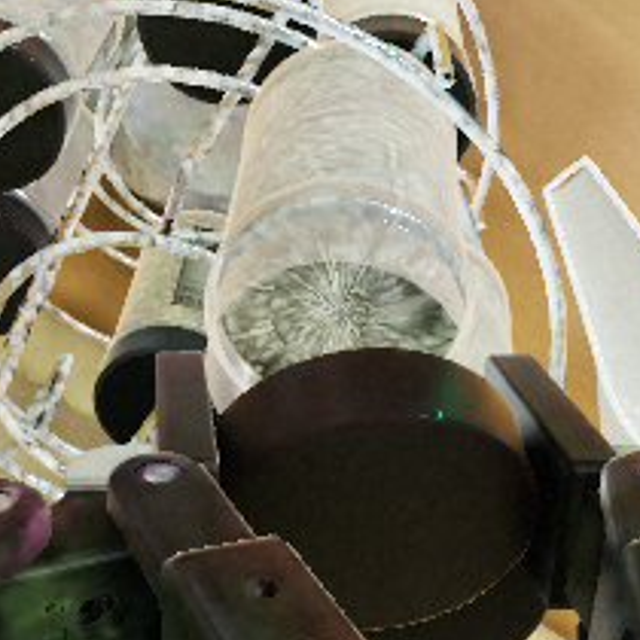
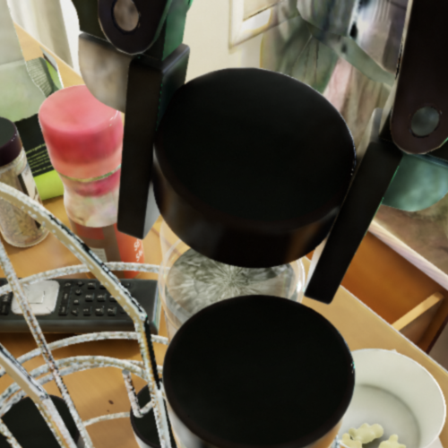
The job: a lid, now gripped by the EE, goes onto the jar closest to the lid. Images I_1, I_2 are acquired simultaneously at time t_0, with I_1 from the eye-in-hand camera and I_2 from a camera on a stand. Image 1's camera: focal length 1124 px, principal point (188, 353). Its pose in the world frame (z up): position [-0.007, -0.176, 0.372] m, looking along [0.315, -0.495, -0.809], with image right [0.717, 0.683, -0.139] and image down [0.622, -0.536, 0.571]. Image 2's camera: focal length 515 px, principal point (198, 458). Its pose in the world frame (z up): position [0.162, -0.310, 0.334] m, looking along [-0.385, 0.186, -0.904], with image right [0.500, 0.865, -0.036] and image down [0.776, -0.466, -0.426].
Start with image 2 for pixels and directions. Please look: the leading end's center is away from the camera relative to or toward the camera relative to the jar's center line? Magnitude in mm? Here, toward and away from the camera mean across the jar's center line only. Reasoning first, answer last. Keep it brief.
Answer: Image 2: leading end at (246, 188), jar at (231, 271)
Image 1: leading end at (357, 465), jar at (337, 323)
Let g be the gap along the axis, d the offset away from image 2's camera, and s the offset to the right in image 2
s ≈ 3.2 mm
In image 2 it looks 18.6 mm out along the axis: 0.71 g + 0.71 d - 0.01 s = 18.6
In image 1 it looks 19.8 mm out along the axis: 0.55 g - 0.82 d - 0.16 s = 19.8
Solving: g = 30.5 mm, d = -4.3 mm
Final answer: toward, 4.3 mm

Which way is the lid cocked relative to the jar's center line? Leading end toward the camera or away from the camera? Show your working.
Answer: Leading end at (246, 188)
10 mm back along its center line: (254, 153)
If it were straight, that would be at (248, 148)
The difference has a component of 4.3 px toward the camera
At about 2.94 px/mm, that's 4.3 / 2.94 = 1.5 mm
Its rear end leans asin(1.5 / 10) = 9° that way, so its leading end points away from the camera
Final answer: away

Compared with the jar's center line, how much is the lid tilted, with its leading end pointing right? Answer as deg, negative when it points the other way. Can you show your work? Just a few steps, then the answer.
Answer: Leading end at (246, 188)
10 mm back along its center line: (254, 153)
If it were straight, that would be at (248, 148)
The difference has a component of 6.2 px right
At about 4.54 px/mm, that's 6.2 / 4.54 = 1.4 mm
Its rear end leans asin(1.4 / 10) = 8° that way, so its leading end points left
Final answer: -8

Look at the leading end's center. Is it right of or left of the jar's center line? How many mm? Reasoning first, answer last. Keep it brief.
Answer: Leading end at (246, 188), jar at (231, 271)
Gap along the axis ≈ 30.6 mm
Pushed straight on, it lands at (241, 282)
Its miss has a component of 10.7 px right
Scale that way ≈ 3.4 px/mm
Offset = 10.7 / 3.4 = 3.1 mm
Final answer: right, 3.1 mm

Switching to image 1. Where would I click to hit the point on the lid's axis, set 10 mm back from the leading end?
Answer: (368, 519)

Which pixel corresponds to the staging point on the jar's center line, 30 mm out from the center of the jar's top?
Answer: (331, 440)

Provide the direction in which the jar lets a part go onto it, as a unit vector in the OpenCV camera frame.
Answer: [0.14, -0.57, 0.81]

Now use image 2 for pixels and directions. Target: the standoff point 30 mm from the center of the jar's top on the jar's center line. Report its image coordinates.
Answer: (234, 178)

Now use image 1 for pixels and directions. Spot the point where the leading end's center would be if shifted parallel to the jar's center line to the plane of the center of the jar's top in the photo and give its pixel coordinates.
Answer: (361, 342)

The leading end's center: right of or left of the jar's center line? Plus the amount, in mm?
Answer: right, 3.9 mm

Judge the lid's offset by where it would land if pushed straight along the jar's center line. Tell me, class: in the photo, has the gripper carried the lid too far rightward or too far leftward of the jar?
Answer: It has carried it too far rightward.

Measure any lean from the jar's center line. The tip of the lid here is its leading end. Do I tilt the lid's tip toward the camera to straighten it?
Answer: No.

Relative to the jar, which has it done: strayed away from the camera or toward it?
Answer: away

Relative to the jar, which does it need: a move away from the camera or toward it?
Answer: toward
